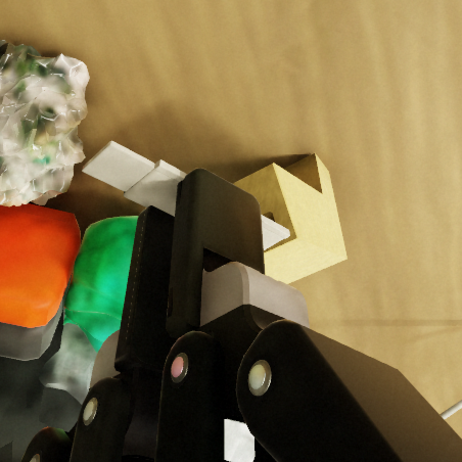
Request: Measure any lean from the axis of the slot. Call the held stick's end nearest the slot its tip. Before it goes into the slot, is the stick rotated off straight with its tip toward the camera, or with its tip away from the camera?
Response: It's rotated with its tip toward the camera.

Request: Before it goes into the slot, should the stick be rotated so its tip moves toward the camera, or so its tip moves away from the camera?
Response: It should be rotated so its tip moves away from the camera.

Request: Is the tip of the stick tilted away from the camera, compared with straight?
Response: No

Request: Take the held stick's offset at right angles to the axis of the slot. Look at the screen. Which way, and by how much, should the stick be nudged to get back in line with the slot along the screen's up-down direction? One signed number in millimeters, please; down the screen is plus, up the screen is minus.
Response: -2.6 mm

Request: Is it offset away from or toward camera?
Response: Toward

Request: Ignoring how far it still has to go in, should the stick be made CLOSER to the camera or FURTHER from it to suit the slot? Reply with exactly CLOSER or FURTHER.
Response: FURTHER

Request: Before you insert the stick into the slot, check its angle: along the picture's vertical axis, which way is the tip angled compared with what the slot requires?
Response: Down

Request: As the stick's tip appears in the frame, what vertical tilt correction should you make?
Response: Tip tilted up

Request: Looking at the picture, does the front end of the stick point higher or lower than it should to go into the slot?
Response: lower
